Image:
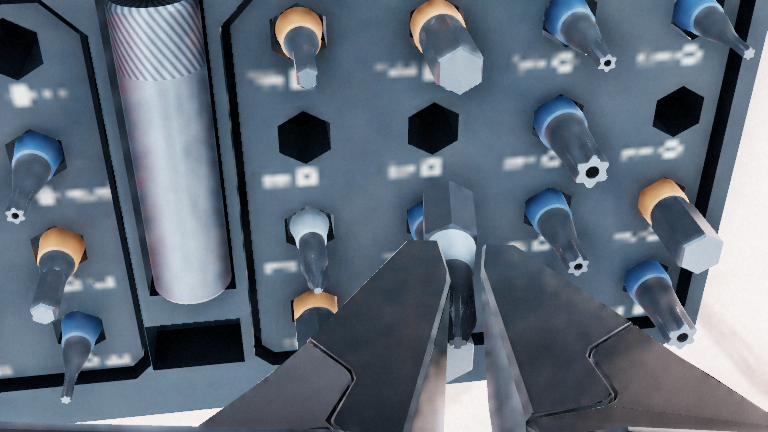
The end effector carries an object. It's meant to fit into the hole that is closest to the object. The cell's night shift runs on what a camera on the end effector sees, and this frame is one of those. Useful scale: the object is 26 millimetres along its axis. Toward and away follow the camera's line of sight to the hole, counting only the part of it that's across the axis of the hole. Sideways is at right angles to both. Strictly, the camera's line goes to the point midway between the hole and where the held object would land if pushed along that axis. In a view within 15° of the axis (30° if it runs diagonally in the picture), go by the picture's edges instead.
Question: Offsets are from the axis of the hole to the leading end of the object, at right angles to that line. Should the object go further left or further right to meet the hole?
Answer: right
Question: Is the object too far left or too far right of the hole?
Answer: left
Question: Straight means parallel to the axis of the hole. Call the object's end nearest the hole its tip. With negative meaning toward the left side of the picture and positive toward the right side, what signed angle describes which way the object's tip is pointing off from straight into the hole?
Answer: +10°
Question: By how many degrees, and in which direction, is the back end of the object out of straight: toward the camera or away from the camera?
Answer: 2°, away from the camera
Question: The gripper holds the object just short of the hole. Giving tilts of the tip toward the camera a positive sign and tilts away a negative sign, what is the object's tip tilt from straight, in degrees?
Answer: +2°
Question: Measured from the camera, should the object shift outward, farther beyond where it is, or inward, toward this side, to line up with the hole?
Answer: Inward
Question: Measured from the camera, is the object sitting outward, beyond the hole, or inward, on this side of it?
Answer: Outward
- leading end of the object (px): [447, 199]
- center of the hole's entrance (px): [433, 128]
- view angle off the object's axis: 38°
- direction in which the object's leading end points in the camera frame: [0.01, -0.62, 0.78]
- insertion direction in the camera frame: [-0.14, -0.54, 0.83]
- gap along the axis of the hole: 11.4 mm
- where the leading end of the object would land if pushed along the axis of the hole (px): [431, 157]
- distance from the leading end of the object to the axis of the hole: 4.6 mm
